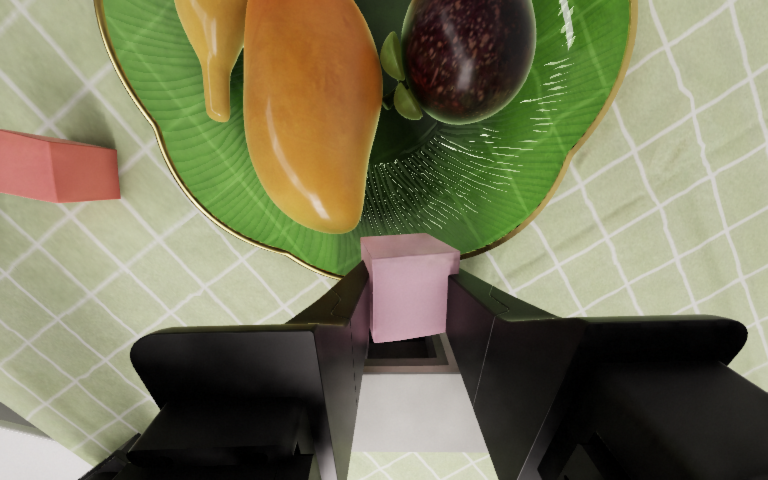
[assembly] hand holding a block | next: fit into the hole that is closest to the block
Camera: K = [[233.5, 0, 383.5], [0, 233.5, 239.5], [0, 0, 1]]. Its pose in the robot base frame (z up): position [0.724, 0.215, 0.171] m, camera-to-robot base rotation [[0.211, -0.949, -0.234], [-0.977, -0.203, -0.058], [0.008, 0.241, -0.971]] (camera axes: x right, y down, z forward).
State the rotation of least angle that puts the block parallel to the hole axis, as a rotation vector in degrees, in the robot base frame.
[0, 0, 1]
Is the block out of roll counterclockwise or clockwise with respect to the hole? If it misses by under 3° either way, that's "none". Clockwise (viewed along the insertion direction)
counterclockwise
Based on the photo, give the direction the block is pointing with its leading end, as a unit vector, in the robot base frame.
[-0.97, -0.23, 0.00]
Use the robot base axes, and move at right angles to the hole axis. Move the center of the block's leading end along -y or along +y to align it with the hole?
+y
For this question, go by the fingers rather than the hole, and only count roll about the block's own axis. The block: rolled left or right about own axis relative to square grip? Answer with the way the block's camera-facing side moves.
right
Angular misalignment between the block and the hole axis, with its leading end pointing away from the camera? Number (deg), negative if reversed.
0
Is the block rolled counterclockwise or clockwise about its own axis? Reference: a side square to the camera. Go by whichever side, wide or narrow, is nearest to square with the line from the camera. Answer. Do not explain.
counterclockwise
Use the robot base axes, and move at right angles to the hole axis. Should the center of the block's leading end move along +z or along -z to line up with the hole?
-z
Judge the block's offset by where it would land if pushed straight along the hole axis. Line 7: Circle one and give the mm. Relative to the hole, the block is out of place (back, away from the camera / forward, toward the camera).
Forward, toward the camera, 11.7 mm
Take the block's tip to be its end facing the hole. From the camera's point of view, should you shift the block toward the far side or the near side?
The far side
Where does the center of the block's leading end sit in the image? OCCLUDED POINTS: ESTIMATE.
[403, 314]
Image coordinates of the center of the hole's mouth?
[397, 333]
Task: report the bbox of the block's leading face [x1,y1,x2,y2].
[363, 293, 455, 344]
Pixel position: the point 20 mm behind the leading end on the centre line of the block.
[403, 273]
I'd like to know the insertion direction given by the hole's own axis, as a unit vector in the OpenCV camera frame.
[0.03, 0.97, 0.24]
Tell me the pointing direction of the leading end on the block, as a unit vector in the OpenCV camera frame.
[0.02, 0.97, 0.24]
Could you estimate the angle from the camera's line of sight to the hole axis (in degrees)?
54
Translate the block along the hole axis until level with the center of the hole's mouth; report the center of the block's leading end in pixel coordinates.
[403, 349]
